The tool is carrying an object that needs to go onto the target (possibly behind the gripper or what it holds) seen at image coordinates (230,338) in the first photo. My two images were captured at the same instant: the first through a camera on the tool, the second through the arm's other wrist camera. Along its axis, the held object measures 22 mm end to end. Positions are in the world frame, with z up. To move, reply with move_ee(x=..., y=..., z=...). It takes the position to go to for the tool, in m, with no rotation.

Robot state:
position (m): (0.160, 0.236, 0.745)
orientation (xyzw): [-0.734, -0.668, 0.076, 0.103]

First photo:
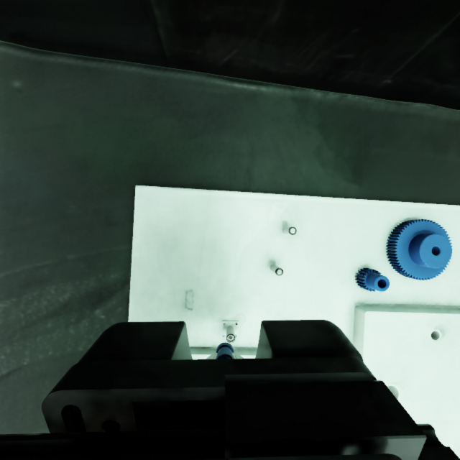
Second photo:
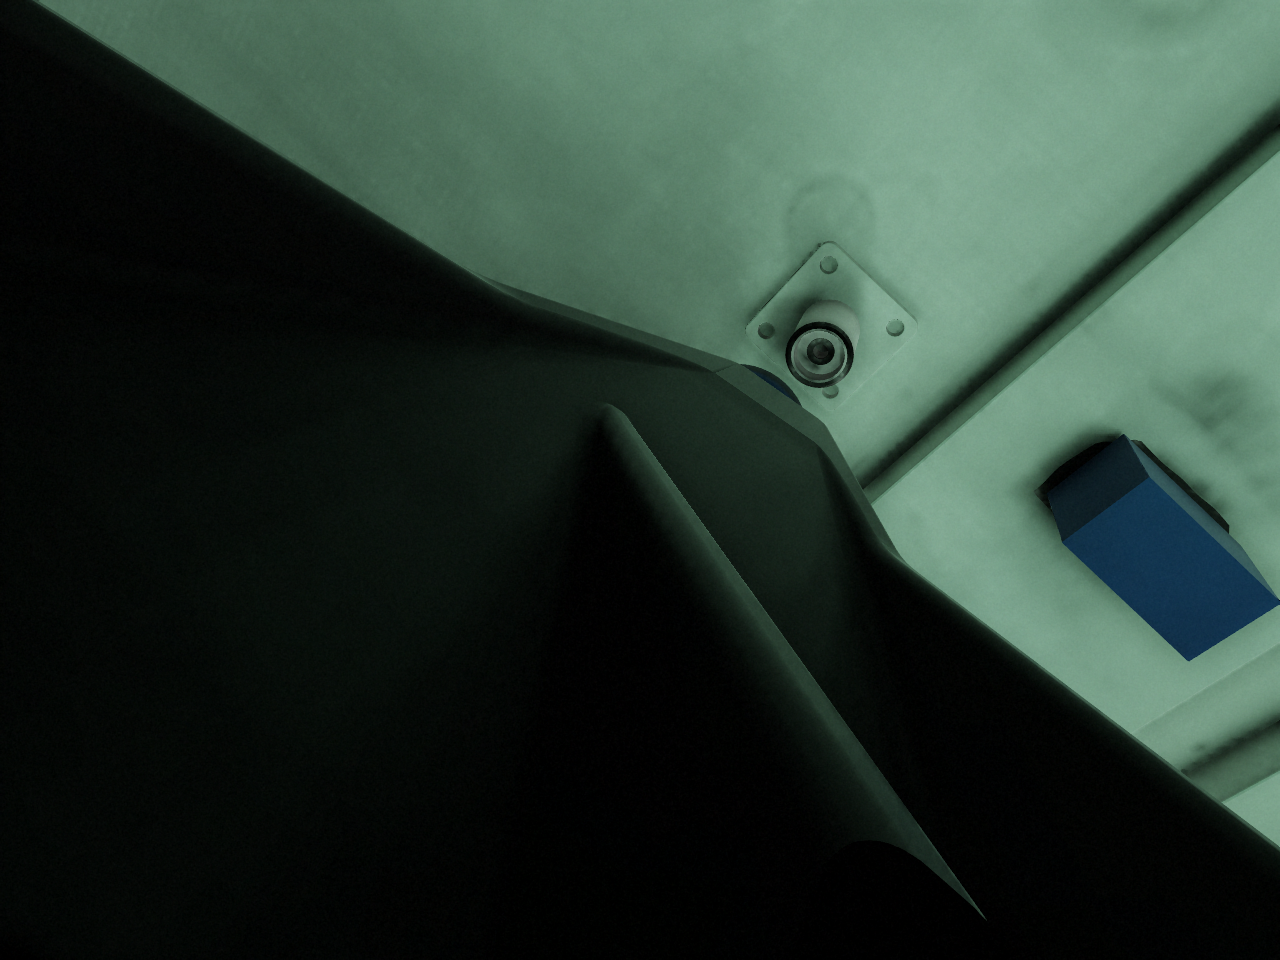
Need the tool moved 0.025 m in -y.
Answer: move_ee(x=0.160, y=0.211, z=0.745)

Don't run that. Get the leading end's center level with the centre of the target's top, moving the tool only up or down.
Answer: move_ee(x=0.160, y=0.236, z=0.724)
